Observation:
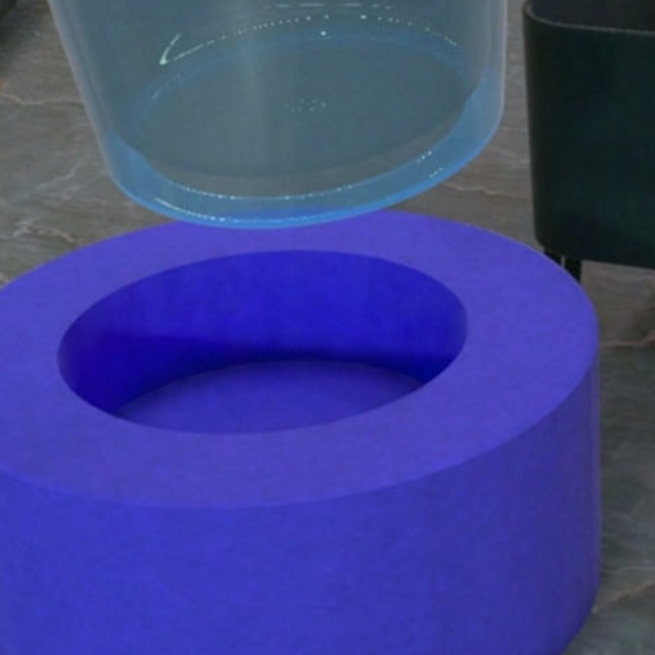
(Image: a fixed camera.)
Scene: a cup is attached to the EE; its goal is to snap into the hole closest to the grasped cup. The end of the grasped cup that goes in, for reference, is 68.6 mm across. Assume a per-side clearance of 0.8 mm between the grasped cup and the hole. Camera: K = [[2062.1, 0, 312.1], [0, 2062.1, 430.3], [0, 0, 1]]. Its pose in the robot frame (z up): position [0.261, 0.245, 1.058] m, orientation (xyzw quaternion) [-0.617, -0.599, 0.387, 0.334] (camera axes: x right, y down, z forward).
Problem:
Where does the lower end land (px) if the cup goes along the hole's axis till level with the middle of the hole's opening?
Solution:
(321, 344)
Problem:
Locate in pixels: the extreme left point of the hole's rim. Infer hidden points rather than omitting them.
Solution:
(57, 352)
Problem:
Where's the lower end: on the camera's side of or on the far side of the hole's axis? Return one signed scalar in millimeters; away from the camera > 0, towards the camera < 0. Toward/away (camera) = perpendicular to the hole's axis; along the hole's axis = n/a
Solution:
-6
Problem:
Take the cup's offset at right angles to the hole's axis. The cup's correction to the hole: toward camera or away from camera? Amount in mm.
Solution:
Away from camera, 6 mm.
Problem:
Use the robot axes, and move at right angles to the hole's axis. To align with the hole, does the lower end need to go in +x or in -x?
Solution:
-x
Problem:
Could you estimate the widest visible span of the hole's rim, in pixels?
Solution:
413 px
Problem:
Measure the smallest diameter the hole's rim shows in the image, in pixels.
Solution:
180 px
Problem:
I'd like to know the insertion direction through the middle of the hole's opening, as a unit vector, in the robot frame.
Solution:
[0.00, 0.00, -1.00]
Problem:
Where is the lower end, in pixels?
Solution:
(303, 128)
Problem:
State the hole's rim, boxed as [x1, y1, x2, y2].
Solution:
[58, 250, 468, 433]
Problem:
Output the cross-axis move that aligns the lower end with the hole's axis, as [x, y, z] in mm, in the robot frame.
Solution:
[-5.2, -10.2, 0.0]
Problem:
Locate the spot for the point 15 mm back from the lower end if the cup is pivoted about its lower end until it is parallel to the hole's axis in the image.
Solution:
(296, 37)
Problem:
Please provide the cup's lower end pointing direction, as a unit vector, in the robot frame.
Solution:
[-0.13, 0.06, -0.99]
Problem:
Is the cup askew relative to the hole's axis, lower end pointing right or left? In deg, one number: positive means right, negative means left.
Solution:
4
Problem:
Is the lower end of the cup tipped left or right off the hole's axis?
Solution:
right
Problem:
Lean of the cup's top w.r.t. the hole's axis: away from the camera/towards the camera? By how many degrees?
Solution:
towards, 7°
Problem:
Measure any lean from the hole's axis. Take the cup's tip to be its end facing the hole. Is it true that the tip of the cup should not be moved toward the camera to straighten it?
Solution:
No
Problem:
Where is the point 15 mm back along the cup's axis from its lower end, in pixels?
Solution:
(290, 42)
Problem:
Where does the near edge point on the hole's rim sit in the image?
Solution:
(268, 432)
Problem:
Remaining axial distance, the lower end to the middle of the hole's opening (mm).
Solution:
38 mm
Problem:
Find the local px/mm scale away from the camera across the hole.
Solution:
2.5
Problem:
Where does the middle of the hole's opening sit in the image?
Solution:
(262, 334)
